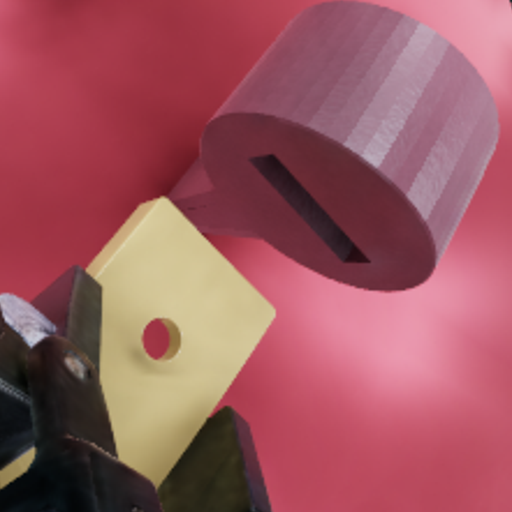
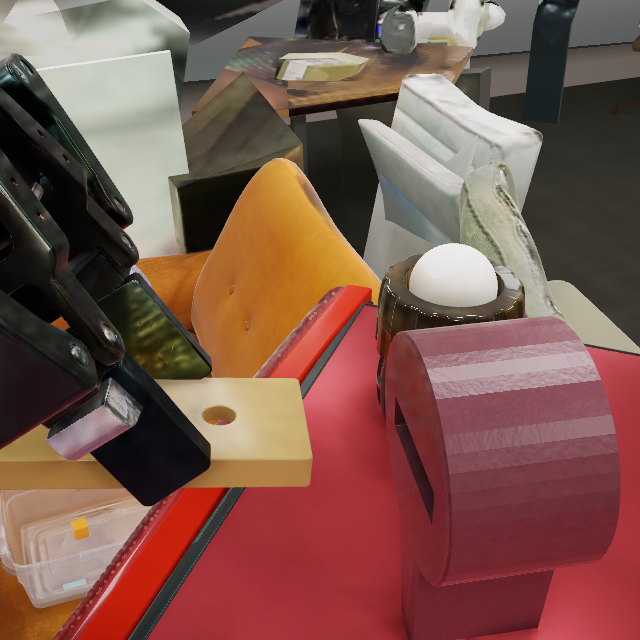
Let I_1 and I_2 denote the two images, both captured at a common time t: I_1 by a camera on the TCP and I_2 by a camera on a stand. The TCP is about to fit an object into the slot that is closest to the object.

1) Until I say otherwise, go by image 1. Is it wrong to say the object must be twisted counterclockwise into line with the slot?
Yes
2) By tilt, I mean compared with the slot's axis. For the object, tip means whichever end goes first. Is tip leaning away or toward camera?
away
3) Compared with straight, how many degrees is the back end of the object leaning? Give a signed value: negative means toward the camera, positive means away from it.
-7°
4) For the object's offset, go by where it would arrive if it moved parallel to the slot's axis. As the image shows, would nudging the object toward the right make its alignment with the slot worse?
No
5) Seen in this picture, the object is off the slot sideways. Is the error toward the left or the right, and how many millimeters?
Toward the left, 13 mm
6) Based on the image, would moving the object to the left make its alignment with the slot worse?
Yes
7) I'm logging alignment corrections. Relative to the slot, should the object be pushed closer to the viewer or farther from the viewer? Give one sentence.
It should be pushed farther from the viewer.
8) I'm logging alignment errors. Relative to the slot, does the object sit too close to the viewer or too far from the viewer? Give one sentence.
It sits too close to the viewer.
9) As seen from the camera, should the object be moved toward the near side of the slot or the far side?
far
